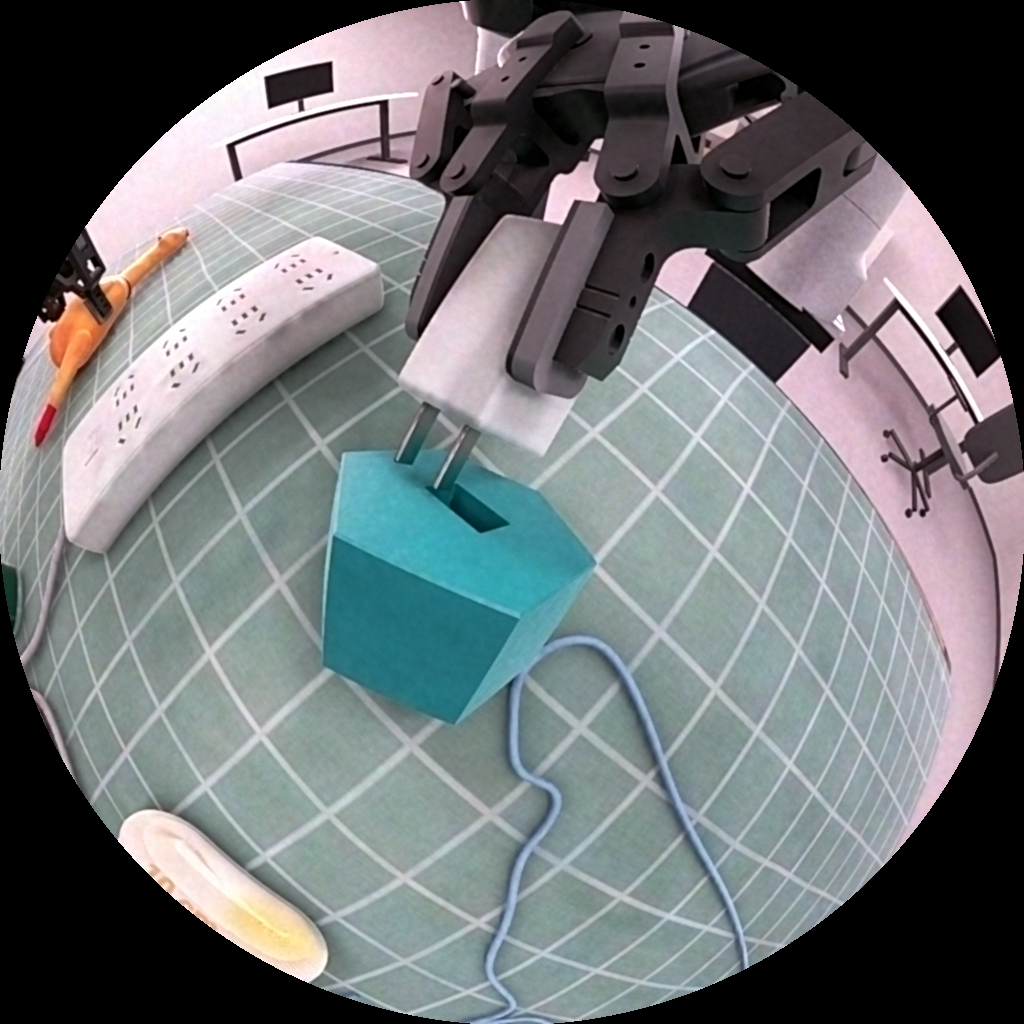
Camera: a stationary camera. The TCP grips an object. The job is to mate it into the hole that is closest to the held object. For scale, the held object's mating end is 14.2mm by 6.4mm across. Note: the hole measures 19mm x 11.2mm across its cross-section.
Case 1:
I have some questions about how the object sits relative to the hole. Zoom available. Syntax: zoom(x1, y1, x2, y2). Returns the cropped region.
zoom(250, 280, 590, 620)
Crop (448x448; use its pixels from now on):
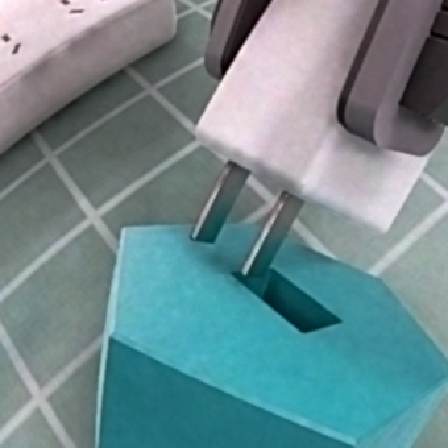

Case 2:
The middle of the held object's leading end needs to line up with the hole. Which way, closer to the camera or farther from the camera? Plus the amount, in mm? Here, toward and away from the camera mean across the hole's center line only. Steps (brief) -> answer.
Leading end at (225, 258), hole at (285, 297)
Gap along the axis ≈ 2.1 mm
Pushed straight in, it lands at (221, 269)
Its miss has a component of 5.5 px farther from the camera
Scale that way ≈ 2.49 px/mm
Offset = 5.5 / 2.49 = 2.2 mm
Answer: closer, 2.2 mm

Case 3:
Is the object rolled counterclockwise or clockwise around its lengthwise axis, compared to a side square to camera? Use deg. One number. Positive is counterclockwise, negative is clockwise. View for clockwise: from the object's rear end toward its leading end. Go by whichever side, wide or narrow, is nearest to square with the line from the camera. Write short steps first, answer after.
Across its leading end, its midline runs from (198, 239) to (254, 278)
Square to the camera, that would run from (189, 240) to (261, 276)
So it's rolled about 33° clockwise
Answer: -33

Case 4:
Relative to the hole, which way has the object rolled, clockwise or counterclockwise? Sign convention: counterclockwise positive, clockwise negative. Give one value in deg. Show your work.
Across its leading end, its midline runs from (198, 239) to (254, 278)
Matched to the hole, that would run from (202, 240) to (250, 278)
So it's rolled about 8° counterclockwise
Answer: 8

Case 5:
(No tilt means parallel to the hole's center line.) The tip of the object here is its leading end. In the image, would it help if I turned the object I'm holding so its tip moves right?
Yes

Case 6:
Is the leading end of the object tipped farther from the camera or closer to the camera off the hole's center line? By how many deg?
closer, 12 degrees

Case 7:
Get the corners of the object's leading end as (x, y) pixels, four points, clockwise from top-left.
(187, 237), (208, 241), (263, 279), (244, 277)

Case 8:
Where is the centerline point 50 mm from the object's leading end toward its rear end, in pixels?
(366, 12)

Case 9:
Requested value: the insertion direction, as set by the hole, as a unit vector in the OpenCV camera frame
[-0.38, 0.83, 0.41]

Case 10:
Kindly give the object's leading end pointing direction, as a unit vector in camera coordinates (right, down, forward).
[-0.49, 0.85, 0.18]
